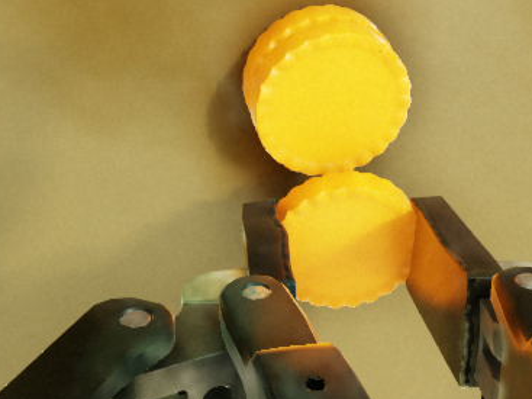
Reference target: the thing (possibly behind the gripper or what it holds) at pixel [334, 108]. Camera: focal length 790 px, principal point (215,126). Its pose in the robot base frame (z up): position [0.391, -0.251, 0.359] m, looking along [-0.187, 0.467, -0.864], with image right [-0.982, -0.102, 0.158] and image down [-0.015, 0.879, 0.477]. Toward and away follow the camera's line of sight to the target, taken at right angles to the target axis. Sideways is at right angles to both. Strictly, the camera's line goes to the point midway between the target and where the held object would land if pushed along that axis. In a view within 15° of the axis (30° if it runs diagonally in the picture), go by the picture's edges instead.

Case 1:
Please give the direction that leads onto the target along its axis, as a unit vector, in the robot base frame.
[0.00, 0.00, -1.00]
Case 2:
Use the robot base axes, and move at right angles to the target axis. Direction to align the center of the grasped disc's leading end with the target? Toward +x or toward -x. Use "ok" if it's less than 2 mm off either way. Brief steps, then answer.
Move to the right ≈ 11.1 mm, along [-0.83, -0.56, 0.00]
Move further from the camera ≈ -26.3 mm, along [-0.56, 0.83, 0.00]
x: 11.1 × -0.83 + -26.3 × -0.56 = 5.5 mm
Final answer: +x
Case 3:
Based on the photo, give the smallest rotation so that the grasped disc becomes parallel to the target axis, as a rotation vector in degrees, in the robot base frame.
[3, -7, 0]
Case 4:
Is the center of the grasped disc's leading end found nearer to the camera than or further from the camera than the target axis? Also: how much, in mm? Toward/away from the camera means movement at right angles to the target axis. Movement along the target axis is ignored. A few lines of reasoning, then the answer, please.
Leading end at (340,231), target at (334,108)
Gap along the axis ≈ 2.7 mm
Pushed straight on, it lands at (336,224)
Its miss has a component of 102.5 px further from the camera
Scale that way ≈ 3.9 px/mm
Offset = 102.5 / 3.9 = 26.3 mm
Final answer: further, 26.3 mm
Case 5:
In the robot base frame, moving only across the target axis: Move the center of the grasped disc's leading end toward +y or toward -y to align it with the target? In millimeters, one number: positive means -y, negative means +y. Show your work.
Move to the right ≈ 11.1 mm, along [-0.83, -0.56, 0.00]
Move further from the camera ≈ -26.3 mm, along [-0.56, 0.83, 0.00]
y: 11.1 × -0.56 + -26.3 × 0.83 = -28.0 mm
Final answer: 28.0
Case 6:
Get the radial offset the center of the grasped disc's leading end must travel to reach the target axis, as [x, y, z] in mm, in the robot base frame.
[5.5, -28.0, 0.0]
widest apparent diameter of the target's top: 162 px
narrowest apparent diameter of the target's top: 135 px
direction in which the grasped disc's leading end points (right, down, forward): [-0.03, -0.51, 0.86]
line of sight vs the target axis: 33°
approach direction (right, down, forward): [-0.16, -0.48, 0.86]
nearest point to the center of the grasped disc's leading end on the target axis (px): (338,115)
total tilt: 7°
